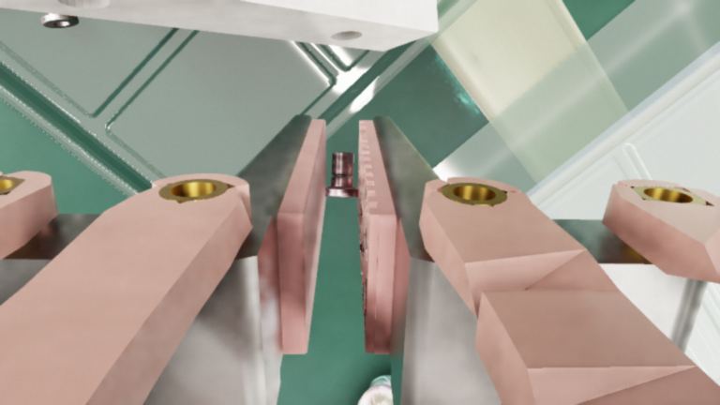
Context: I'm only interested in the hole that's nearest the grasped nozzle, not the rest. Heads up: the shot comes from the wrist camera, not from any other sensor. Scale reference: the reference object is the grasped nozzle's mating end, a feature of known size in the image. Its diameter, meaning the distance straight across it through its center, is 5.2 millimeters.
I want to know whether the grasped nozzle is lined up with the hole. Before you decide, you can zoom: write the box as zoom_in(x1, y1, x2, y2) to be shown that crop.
zoom_in(220, 0, 510, 290)
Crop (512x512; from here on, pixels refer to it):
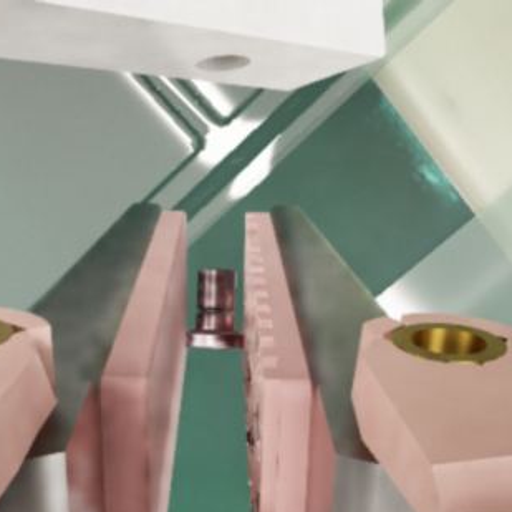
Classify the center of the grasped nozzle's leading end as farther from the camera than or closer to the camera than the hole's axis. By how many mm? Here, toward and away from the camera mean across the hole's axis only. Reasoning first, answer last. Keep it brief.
Leading end at (217, 270), hole at (223, 63)
Gap along the axis ≈ 25.8 mm
Pushed straight in, it lands at (200, 72)
Its miss has a component of 7.0 px farther from the camera
Scale that way ≈ 2.09 px/mm
Offset = 7.0 / 2.09 = 3.3 mm
Final answer: Farther, 3.3 mm
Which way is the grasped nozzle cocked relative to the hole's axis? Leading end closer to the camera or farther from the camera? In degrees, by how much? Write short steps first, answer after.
If it were straight, the grasped nozzle would be seen about 89° from end-on
It's seen about 84° from end-on
Its tail end leans 89 - 84 = 5° closer to the camera, so its leading end points farther from the camera
Final answer: Farther, 5°
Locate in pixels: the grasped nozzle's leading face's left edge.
(197, 270)
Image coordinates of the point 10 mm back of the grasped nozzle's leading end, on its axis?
(214, 346)
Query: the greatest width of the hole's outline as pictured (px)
56 px
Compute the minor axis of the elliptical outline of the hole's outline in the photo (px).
15 px
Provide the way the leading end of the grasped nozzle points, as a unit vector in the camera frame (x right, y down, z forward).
[0.03, -1.00, 0.00]
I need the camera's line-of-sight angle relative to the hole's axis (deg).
75°
